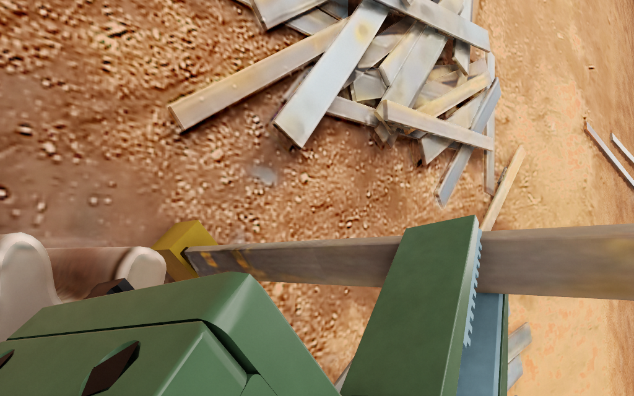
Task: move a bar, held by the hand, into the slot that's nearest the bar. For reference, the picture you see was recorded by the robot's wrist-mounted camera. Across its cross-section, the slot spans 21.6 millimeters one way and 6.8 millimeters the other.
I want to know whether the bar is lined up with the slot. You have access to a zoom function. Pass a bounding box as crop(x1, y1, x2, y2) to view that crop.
crop(140, 200, 280, 340)
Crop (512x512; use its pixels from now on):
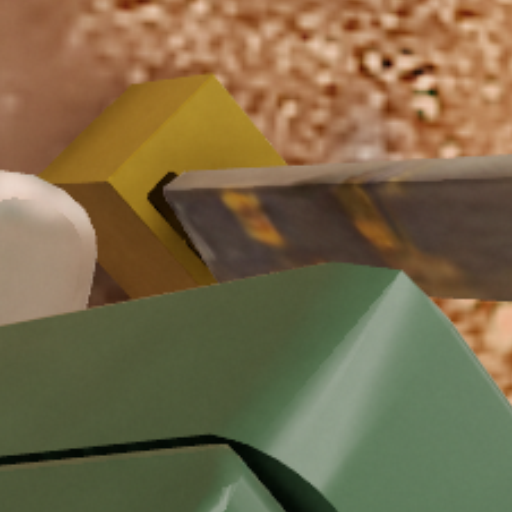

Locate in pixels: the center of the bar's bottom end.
[205, 229]

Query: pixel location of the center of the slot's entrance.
[197, 227]

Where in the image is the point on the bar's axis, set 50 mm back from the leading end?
[371, 229]

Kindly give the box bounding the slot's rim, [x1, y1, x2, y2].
[144, 168, 247, 285]

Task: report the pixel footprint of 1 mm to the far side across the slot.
5.2

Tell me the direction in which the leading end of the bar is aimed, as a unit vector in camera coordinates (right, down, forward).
[-0.70, 0.11, 0.70]

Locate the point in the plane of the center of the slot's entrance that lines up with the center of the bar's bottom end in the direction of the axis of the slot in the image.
[199, 229]

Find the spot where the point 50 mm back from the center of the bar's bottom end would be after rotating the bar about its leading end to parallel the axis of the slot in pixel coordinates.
[378, 228]

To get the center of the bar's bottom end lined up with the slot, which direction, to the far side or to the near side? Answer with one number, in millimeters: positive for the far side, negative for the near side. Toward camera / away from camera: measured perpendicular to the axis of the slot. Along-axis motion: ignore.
-0.6

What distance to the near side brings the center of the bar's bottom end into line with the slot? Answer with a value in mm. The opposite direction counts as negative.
0.6

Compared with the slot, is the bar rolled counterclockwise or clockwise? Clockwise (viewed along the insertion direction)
Clockwise

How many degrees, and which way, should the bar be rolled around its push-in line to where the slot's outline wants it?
10° counterclockwise.

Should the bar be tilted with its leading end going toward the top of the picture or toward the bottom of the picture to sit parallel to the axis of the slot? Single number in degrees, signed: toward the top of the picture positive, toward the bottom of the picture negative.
0

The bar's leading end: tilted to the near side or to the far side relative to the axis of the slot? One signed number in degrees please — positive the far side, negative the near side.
1

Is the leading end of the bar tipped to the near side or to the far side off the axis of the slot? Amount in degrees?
Far side, 1°
